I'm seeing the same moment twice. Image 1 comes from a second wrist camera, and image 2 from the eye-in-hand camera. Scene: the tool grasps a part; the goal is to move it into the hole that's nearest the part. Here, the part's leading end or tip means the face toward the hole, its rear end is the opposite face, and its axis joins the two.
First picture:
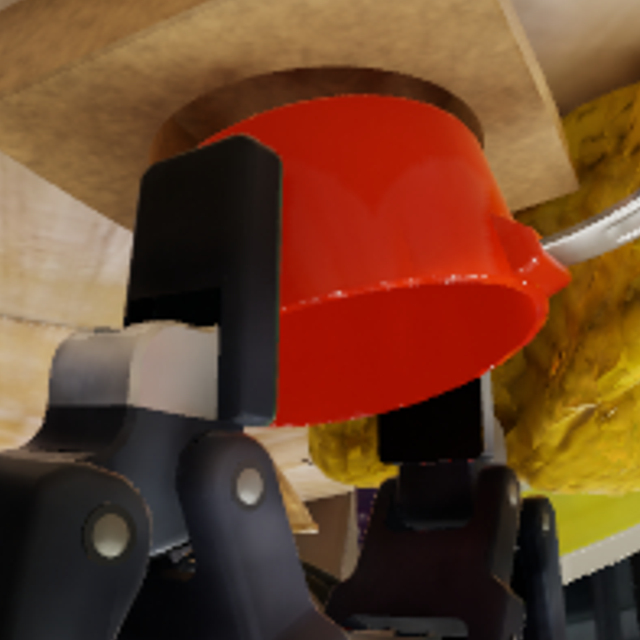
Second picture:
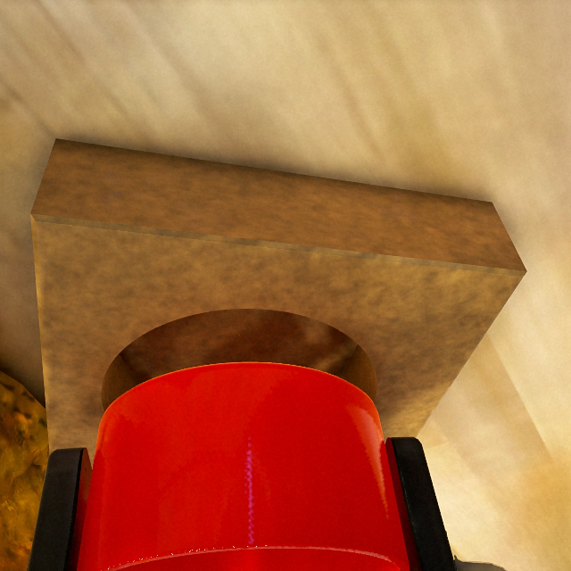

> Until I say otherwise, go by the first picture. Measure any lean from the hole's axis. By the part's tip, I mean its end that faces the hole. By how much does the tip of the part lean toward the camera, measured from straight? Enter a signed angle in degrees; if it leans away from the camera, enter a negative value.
-5°
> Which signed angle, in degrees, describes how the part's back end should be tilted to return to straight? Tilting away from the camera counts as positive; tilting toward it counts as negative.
+5°
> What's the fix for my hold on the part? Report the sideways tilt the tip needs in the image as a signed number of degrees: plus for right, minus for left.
7°
